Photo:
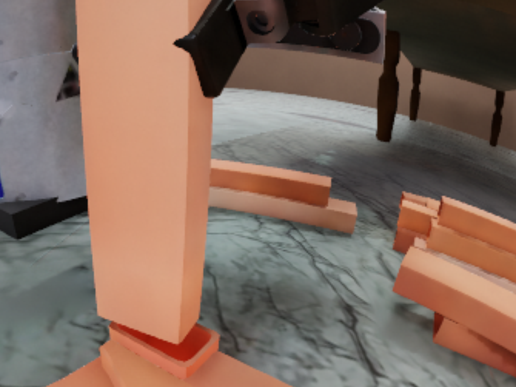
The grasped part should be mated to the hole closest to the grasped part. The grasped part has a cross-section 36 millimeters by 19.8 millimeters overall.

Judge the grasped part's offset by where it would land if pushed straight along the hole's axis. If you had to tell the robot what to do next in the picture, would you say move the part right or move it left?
I'd say move it right.
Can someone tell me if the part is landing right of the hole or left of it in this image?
It's landing left of it.
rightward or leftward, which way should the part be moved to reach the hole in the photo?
rightward
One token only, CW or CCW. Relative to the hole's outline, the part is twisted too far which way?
CCW
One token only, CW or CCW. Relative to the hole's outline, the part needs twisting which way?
CW
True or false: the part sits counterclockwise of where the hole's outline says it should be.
True.
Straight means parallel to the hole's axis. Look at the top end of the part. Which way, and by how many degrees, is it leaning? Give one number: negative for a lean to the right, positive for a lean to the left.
-2°
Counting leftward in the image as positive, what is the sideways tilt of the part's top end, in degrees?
-2°
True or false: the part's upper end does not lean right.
false
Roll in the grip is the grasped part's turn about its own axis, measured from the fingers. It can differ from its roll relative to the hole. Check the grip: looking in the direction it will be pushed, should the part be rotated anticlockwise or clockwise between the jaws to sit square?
It should be rotated clockwise between the jaws.
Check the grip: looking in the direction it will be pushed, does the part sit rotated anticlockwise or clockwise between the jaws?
It sits rotated anticlockwise between the jaws.
